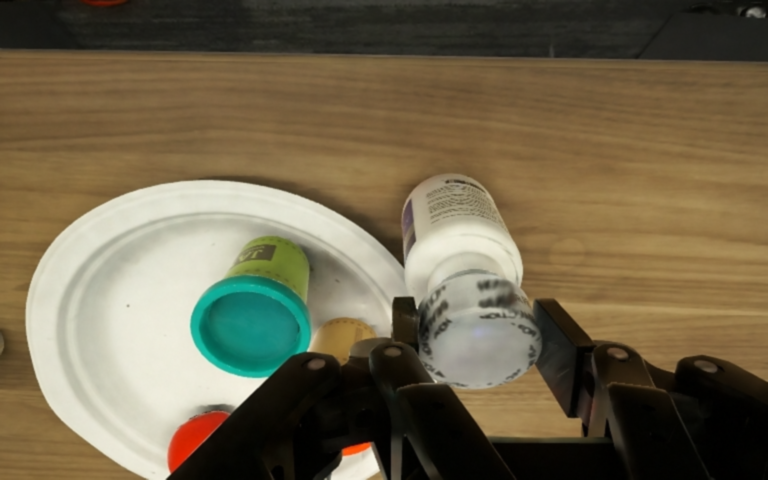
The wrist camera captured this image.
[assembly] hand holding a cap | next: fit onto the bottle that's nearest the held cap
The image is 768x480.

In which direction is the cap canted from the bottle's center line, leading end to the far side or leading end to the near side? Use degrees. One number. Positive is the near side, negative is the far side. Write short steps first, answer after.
If it were straight, the cap would be seen about 36° from end-on
It's seen about 47° from end-on
Its rear end leans 47 - 36 = 11° to the far side, so its leading end points to the near side
Answer: 11

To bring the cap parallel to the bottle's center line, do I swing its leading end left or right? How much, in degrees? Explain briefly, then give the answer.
Leading end at (471, 312)
10 mm back along its center line: (476, 334)
If it were straight, that would be at (476, 330)
The difference has a component of 1.3 px left
At about 3.12 px/mm, that's 1.3 / 3.12 = 0.4 mm
Its rear end leans asin(0.4 / 10) = 2° that way, so its leading end points right
Answer: left, 2 degrees

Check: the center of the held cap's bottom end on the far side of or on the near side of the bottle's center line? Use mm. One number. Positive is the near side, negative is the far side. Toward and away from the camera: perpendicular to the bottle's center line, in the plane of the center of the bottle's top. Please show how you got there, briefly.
Leading end at (471, 312), bottle at (471, 307)
Gap along the axis ≈ 6.1 mm
Pushed straight on, it lands at (469, 302)
Its miss has a component of 5.1 px to the near side
Scale that way ≈ 2.36 px/mm
Offset = 5.1 / 2.36 = 2.2 mm
Answer: 2.2

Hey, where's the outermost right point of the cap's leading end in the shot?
(527, 300)

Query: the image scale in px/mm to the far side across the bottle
2.3
